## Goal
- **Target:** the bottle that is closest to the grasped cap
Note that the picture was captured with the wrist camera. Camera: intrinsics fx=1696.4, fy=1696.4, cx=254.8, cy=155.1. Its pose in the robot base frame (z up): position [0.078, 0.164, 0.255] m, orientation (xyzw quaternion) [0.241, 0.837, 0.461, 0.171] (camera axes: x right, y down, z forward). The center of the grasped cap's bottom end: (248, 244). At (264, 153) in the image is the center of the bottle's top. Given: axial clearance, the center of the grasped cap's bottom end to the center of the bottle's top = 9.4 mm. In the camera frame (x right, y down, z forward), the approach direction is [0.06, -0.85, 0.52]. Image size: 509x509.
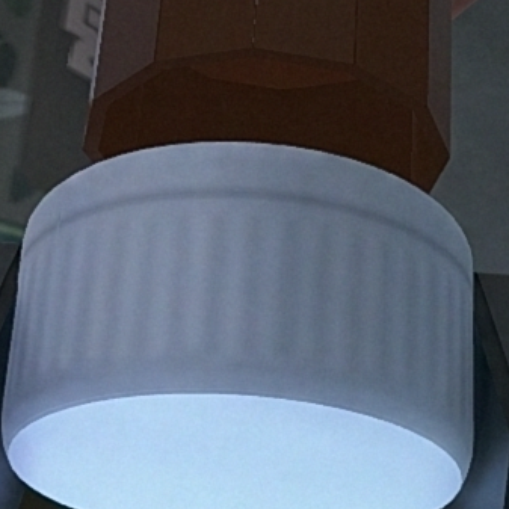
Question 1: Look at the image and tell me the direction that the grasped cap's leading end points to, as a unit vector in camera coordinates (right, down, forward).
[0.05, -0.88, 0.48]
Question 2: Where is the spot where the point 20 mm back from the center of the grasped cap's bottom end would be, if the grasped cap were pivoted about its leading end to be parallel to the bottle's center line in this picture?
(232, 461)
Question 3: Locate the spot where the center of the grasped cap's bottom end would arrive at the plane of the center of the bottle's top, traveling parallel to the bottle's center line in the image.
(255, 151)
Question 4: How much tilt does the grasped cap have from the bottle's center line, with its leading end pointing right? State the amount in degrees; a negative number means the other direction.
-1
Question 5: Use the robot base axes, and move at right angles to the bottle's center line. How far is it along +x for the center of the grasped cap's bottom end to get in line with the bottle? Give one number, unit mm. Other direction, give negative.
-1
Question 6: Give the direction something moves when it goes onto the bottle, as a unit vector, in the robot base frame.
[0.00, 0.00, -1.00]
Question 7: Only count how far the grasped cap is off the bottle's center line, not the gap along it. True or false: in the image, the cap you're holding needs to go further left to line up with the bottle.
False
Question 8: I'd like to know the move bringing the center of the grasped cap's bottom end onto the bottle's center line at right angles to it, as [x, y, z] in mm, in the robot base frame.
[-0.6, 0.6, 0.0]
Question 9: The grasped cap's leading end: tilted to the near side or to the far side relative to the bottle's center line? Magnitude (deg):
Near side, 2°
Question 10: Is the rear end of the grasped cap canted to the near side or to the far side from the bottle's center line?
Far side
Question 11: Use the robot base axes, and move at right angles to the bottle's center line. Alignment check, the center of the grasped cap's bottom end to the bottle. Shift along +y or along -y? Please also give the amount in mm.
+y, 1 mm
